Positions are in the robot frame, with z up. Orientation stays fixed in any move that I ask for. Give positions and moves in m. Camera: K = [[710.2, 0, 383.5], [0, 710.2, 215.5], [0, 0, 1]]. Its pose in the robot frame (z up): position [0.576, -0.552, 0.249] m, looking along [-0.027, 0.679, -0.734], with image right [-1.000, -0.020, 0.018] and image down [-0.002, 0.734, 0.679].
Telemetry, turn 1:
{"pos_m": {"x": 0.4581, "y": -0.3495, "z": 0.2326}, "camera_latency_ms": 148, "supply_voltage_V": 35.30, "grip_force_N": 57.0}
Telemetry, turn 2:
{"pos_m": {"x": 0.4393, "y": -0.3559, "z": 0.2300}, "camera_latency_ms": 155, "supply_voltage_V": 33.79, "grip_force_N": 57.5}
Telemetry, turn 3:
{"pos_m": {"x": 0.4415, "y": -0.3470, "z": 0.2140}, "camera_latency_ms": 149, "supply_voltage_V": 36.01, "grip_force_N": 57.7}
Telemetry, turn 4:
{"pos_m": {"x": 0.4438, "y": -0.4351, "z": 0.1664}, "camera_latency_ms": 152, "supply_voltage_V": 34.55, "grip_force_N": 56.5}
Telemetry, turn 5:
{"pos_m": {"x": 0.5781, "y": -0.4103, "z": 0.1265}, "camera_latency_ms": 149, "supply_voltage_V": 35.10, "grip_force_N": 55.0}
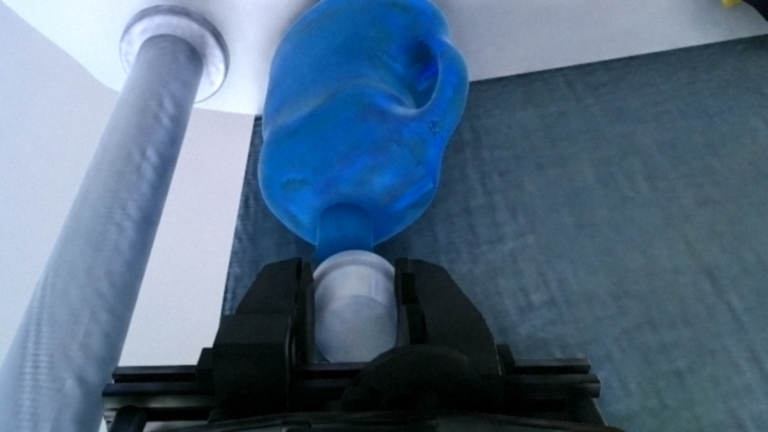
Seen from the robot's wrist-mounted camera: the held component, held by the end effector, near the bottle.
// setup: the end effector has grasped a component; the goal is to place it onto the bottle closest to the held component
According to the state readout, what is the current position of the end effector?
{"x": 0.5781, "y": -0.4103, "z": 0.1265}
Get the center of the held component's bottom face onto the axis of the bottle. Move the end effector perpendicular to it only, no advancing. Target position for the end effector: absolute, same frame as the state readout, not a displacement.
{"x": 0.5812, "y": -0.4177, "z": 0.1265}
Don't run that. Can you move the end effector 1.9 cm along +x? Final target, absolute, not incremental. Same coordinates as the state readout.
{"x": 0.5971, "y": -0.4103, "z": 0.1265}
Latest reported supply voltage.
35.10 V
